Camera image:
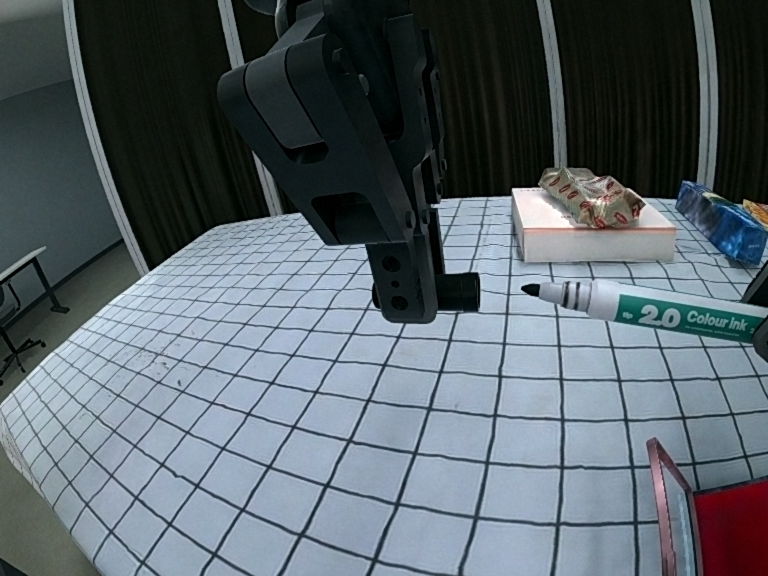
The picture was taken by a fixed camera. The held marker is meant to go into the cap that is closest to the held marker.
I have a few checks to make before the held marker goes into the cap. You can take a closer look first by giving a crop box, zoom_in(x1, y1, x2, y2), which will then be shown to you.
zoom_in(450, 230, 580, 360)
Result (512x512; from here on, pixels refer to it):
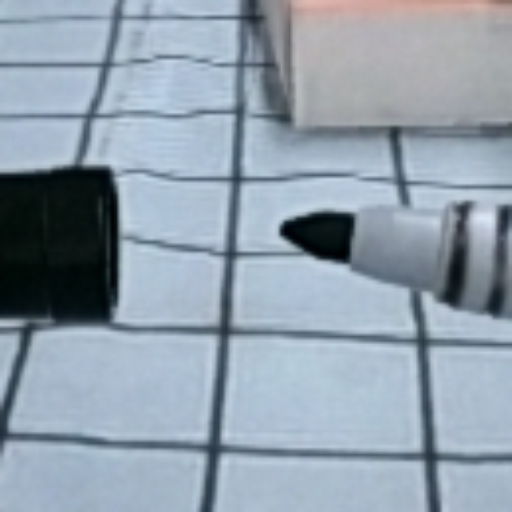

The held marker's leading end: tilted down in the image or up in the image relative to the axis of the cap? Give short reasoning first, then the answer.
Leading end at (280,228)
20 mm back along its center line: (463,255)
If it were straight, that would be at (462,225)
The difference has a component of 29.2 px down in the image
At about 9.59 px/mm, that's 29.2 / 9.59 = 3.0 mm
Its rear end leans asin(3.0 / 20) = 9° that way, so its leading end points up in the image
=> Up

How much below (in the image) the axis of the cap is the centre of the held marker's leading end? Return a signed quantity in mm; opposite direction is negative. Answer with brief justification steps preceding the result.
Leading end at (280,228), cap at (114,245)
Gap along the axis ≈ 17.4 mm
Pushed straight in, it lands at (120,230)
Its miss has a component of 14.2 px up in the image
Scale that way ≈ 9.57 px/mm
Offset = 14.2 / 9.57 = 1.5 mm
=> -1.5
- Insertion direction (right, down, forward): [-0.94, 0.01, 0.35]
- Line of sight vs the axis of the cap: 85°
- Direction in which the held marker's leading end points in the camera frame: [-0.88, -0.14, 0.46]
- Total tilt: 11°
